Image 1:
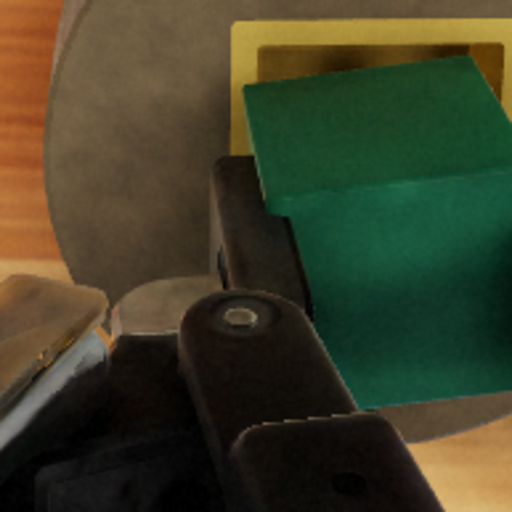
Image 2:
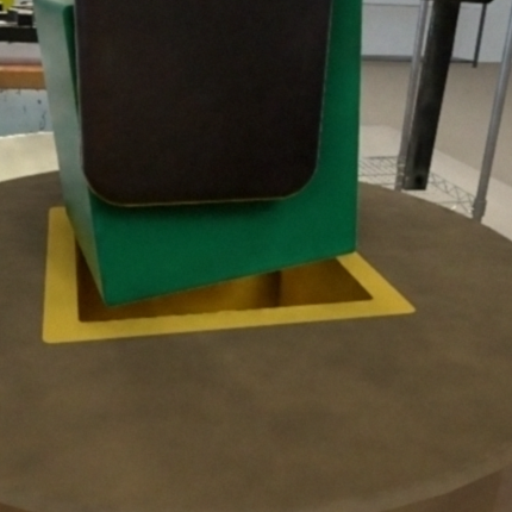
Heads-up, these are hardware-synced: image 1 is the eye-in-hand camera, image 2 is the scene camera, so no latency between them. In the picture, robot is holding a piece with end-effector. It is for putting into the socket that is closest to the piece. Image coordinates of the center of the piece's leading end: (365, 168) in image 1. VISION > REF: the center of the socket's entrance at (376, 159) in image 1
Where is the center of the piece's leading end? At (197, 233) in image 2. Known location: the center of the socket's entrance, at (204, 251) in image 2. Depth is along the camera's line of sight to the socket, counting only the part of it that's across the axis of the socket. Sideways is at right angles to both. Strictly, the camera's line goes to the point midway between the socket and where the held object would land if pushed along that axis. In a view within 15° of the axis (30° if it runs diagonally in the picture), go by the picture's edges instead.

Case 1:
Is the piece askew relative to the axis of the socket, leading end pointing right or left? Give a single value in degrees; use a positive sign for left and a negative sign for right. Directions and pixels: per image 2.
-5
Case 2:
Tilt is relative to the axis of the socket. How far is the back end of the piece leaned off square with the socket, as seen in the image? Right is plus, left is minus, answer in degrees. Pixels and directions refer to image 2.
-5°
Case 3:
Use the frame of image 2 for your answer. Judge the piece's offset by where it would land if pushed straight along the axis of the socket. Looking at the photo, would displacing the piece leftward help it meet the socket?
No
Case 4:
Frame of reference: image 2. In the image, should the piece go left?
No
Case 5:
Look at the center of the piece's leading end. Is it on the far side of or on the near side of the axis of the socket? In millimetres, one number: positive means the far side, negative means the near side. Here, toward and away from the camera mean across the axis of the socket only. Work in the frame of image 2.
1.6
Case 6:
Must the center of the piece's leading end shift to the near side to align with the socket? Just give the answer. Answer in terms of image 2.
Yes
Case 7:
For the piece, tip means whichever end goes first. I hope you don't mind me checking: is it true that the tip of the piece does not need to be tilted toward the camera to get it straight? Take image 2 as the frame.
No
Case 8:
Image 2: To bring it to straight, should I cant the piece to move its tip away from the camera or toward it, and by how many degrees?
Tip toward the camera, 2°
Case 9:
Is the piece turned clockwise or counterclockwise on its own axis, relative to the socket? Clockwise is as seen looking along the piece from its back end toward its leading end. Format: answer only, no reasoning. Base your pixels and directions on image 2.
Counterclockwise
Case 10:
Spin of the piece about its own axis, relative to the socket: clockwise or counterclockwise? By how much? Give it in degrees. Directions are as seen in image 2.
Counterclockwise, 7 degrees
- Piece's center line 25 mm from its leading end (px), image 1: (403, 276)
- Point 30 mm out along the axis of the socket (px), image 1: (425, 265)
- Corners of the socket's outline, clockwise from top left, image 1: (257, 45), (505, 42), (490, 267), (253, 270)
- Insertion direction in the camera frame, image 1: [-0.02, -0.26, 0.97]
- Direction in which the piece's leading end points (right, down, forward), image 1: [-0.02, -0.35, 0.94]
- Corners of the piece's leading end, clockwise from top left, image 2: (66, 216), (258, 182), (359, 254), (106, 311)
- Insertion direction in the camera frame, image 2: [-0.04, 0.93, 0.36]
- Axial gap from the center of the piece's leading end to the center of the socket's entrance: 1.7 mm
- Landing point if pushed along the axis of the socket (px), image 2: (197, 246)
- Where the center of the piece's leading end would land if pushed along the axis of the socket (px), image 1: (362, 163)
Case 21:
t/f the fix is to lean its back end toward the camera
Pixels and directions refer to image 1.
true
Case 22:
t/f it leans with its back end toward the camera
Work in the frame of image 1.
false
